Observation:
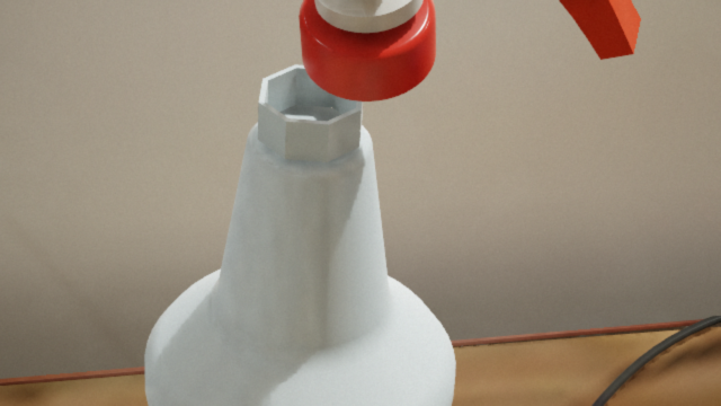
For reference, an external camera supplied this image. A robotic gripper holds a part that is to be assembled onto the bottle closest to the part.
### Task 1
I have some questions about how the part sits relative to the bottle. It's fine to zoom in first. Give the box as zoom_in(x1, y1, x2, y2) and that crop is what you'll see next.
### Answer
zoom_in(190, 0, 560, 370)
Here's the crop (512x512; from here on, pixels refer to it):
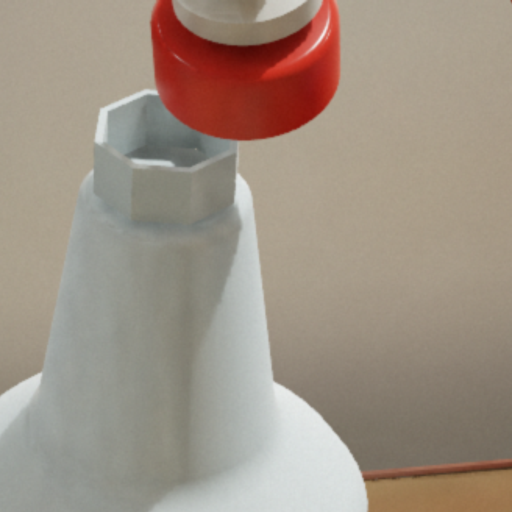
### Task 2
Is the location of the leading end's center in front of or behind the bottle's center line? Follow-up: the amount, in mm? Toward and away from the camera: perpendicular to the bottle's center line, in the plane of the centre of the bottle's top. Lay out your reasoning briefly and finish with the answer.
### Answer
Leading end at (247, 71), bottle at (168, 130)
Gap along the axis ≈ 15.6 mm
Pushed straight on, it lands at (243, 144)
Its miss has a component of 10.9 px toward the viewer
Scale that way ≈ 3.1 px/mm
Offset = 10.9 / 3.1 = 3.5 mm
=> in front, 3.5 mm
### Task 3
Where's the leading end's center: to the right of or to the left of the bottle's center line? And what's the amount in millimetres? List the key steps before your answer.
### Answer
Leading end at (247, 71), bottle at (168, 130)
Gap along the axis ≈ 15.6 mm
Pushed straight on, it lands at (243, 144)
Its miss has a component of 76.0 px to the right
Scale that way ≈ 5.54 px/mm
Offset = 76.0 / 5.54 = 13.7 mm
=> right, 13.7 mm
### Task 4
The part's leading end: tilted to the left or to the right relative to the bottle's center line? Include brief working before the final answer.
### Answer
Leading end at (247, 71)
10 mm back along its center line: (245, 32)
If it were straight, that would be at (250, 23)
The difference has a component of 4.5 px to the left
At about 5.71 px/mm, that's 4.5 / 5.71 = 0.8 mm
Its back end leans asin(0.8 / 10) = 5° that way, so its leading end points to the right
=> right
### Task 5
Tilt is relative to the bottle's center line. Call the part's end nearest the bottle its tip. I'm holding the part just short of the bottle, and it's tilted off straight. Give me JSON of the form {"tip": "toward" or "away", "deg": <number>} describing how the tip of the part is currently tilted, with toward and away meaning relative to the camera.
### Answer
{"tip": "away", "deg": 13}
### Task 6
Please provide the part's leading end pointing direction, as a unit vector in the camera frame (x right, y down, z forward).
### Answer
[0.04, 0.64, 0.76]
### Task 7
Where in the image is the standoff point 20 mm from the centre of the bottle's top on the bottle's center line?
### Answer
(171, 36)
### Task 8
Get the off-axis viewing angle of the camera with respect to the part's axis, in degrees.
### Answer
44 deg
